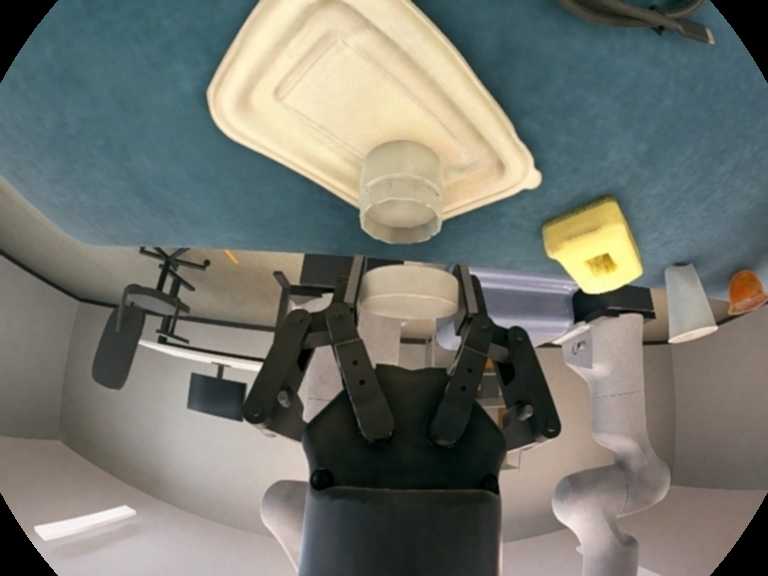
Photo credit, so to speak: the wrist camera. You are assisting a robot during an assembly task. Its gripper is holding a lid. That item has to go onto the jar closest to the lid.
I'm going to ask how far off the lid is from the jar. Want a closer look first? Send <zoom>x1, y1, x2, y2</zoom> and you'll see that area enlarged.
<zoom>300, 160, 480, 340</zoom>
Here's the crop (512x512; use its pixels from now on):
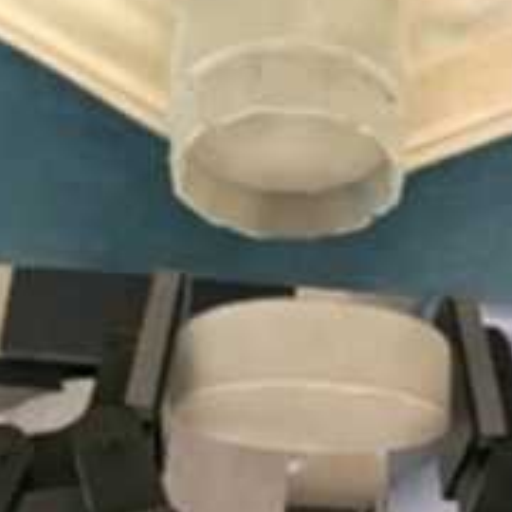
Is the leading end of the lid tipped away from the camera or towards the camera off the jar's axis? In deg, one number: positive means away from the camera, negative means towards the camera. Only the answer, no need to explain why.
-4
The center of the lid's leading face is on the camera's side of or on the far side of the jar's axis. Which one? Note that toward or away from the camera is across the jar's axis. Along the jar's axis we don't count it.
far side
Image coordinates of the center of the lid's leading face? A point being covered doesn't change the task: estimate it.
(314, 346)
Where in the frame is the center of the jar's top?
(287, 181)
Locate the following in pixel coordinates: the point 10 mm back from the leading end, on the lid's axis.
(311, 395)
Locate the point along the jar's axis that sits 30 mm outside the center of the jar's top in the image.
(281, 316)
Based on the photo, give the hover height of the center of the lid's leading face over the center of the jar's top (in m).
0.0299 m
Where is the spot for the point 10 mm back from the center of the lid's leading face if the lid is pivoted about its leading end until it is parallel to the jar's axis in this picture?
(312, 394)
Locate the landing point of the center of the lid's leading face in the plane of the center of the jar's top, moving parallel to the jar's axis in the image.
(317, 217)
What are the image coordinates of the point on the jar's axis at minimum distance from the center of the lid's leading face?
(281, 316)
